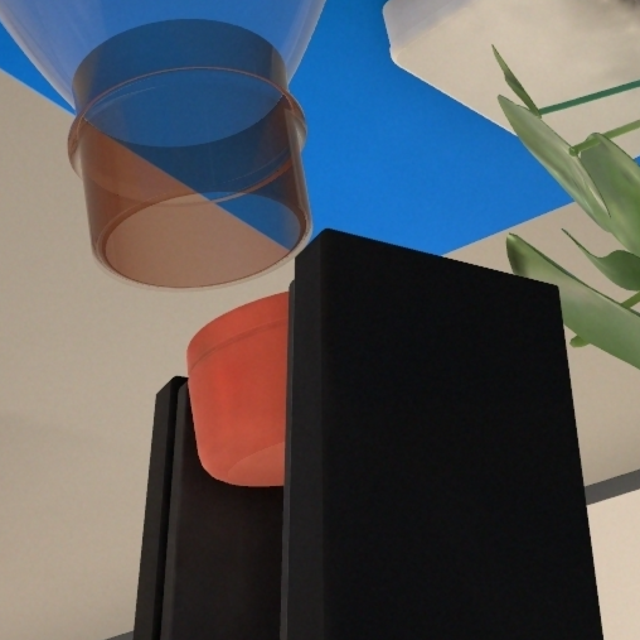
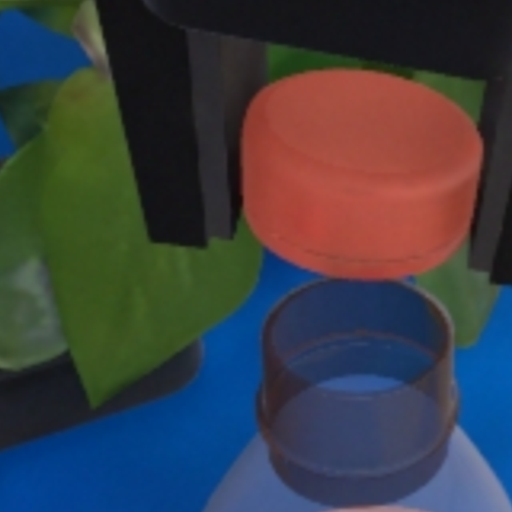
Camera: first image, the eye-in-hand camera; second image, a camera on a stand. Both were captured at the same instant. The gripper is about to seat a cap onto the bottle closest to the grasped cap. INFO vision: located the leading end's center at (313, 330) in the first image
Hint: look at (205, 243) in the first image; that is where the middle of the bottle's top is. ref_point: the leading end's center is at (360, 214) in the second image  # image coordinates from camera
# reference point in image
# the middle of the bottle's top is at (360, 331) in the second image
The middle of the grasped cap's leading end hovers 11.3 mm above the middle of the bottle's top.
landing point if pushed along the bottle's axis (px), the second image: (360, 276)

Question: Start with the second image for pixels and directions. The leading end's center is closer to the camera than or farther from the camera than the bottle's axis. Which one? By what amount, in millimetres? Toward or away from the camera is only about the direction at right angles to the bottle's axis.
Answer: 12 mm farther
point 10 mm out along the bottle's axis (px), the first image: (215, 321)
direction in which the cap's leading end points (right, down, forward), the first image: [-0.22, -0.91, 0.36]
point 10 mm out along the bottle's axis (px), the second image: (360, 276)

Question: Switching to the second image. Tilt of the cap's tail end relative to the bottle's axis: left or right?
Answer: right

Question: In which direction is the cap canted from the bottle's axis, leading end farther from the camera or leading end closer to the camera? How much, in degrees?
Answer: 2° closer

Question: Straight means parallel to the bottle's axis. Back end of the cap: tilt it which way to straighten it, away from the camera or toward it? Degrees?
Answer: Toward the camera, 2°
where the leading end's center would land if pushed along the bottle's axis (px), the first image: (298, 245)
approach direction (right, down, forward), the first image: [-0.21, -0.88, 0.43]
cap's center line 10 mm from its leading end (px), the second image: (365, 152)

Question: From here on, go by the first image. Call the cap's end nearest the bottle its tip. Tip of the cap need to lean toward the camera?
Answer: No

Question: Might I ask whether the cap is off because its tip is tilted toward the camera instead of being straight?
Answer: Yes
